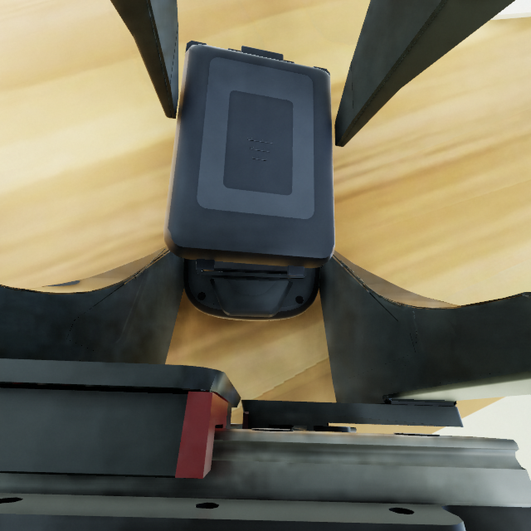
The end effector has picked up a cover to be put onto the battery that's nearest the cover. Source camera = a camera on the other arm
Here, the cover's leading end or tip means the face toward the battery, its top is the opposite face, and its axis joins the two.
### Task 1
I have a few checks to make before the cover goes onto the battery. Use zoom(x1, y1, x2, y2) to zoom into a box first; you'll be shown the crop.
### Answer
zoom(180, 10, 500, 330)
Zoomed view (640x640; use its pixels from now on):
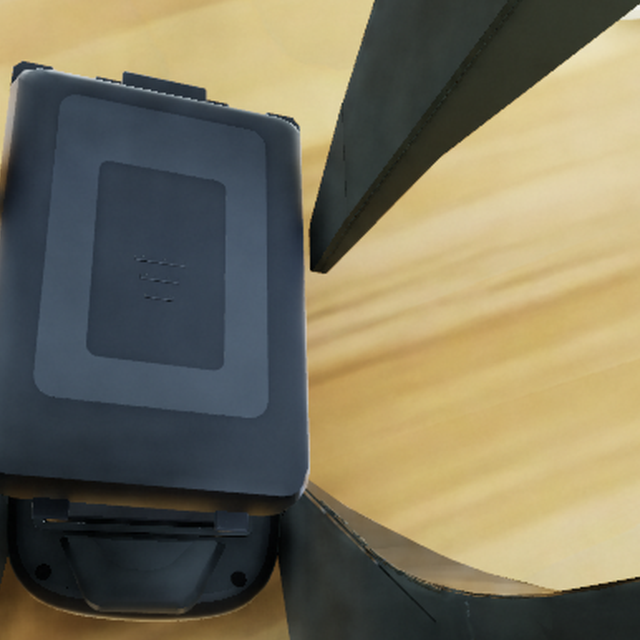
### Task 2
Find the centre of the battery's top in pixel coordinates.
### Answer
[150, 384]
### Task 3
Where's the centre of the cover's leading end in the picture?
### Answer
[152, 293]
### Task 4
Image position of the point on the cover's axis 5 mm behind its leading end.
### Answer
[157, 276]
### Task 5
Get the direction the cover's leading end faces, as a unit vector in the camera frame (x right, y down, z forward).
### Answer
[-0.18, 0.22, 0.96]
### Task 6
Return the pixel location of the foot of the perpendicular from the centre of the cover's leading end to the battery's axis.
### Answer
[150, 292]
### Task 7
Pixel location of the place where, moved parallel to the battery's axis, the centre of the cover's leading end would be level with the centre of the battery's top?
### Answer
[152, 385]
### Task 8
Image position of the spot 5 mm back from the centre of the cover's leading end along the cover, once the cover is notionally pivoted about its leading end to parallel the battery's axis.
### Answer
[153, 276]
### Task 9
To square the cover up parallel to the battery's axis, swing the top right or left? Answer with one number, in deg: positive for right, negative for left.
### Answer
-8
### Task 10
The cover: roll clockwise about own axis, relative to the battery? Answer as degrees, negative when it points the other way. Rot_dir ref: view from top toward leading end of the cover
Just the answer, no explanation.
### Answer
0
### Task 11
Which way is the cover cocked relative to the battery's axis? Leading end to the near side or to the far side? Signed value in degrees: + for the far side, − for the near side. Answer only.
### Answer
0
